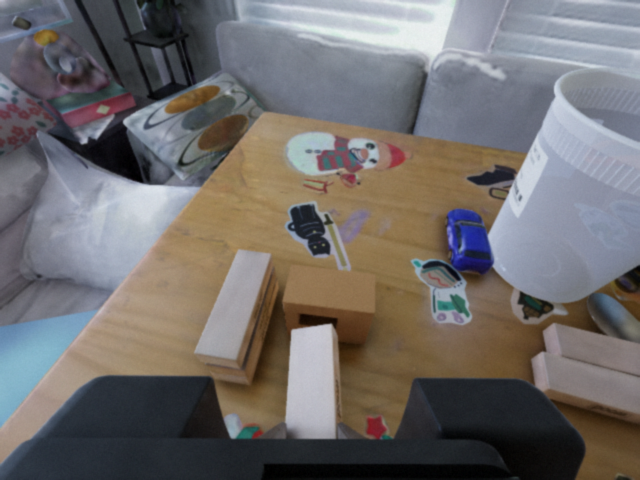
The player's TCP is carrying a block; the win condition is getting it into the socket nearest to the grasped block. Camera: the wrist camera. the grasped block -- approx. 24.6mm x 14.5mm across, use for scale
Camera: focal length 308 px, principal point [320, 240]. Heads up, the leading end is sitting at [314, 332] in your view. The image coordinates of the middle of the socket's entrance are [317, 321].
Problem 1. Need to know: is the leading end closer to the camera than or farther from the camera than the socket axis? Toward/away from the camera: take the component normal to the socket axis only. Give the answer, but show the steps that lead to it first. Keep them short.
Leading end at [314, 332], socket at [317, 321]
Gap along the axis ≈ 13.9 mm
Pushed straight in, it lands at [318, 311]
Its miss has a component of 10.2 px closer to the camera
Scale that way ≈ 0.73 px/mm
Offset = 10.2 / 0.73 = 14.0 mm
Answer: closer
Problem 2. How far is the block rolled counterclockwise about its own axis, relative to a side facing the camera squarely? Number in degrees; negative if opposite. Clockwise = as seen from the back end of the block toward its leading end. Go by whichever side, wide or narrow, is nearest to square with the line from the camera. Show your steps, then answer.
Across its leading end, its midline runs from [295, 335] to [335, 329]
Square to the camera, that would run from [294, 332] to [335, 332]
So it's rolled about 16° counterclockwise
Answer: 16
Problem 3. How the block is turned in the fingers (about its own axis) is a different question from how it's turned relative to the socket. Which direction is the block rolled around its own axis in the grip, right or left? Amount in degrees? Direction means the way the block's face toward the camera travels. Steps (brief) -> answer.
Across its leading end, its midline runs from [295, 335] to [335, 329]
Square in the fingers, that would run from [294, 332] to [335, 332]
So it's rolled about 17° left
Answer: 17° left
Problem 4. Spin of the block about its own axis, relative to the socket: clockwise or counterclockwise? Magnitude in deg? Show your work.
Across its leading end, its midline runs from [295, 335] to [335, 329]
Matched to the socket, that would run from [294, 332] to [335, 332]
So it's rolled about 17° counterclockwise
Answer: 17° counterclockwise
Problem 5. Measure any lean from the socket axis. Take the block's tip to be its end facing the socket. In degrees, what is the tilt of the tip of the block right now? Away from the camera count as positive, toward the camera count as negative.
+6°
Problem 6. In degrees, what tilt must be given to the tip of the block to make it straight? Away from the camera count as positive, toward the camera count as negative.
-6°
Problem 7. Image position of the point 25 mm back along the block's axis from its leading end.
[314, 374]
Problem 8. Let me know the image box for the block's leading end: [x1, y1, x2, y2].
[291, 322, 337, 340]
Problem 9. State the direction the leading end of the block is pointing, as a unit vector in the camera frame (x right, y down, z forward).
[-0.01, -0.69, 0.72]
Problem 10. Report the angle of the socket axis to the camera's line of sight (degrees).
64
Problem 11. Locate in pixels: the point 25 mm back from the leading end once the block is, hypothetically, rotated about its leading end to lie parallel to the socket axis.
[308, 376]
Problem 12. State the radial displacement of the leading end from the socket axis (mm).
14.1
